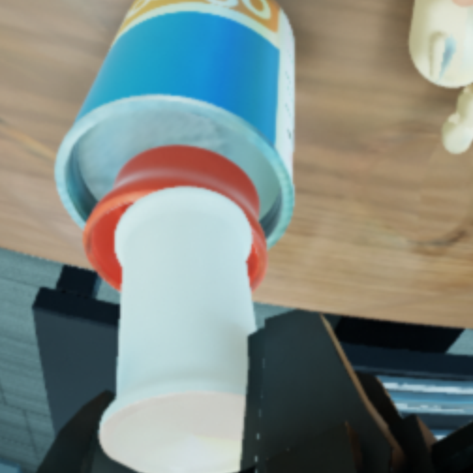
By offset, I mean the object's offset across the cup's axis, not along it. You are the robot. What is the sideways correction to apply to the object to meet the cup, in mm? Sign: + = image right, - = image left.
-1 mm
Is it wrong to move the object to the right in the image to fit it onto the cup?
Yes
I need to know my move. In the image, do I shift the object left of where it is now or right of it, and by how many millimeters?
Left of it, 1 mm
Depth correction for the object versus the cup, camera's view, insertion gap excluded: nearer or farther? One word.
farther
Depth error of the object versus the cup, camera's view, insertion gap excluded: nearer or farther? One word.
nearer
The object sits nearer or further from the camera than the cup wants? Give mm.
Nearer, 21 mm.
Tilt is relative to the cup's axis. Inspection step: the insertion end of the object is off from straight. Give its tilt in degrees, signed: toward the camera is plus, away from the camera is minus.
-9.4°
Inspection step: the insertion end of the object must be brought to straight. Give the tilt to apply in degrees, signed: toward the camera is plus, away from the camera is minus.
9.4°
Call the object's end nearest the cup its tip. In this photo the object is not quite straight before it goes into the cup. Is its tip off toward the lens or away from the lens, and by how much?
Away from the lens, 9.4°
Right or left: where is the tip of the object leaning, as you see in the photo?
left
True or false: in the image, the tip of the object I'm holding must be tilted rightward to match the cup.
True
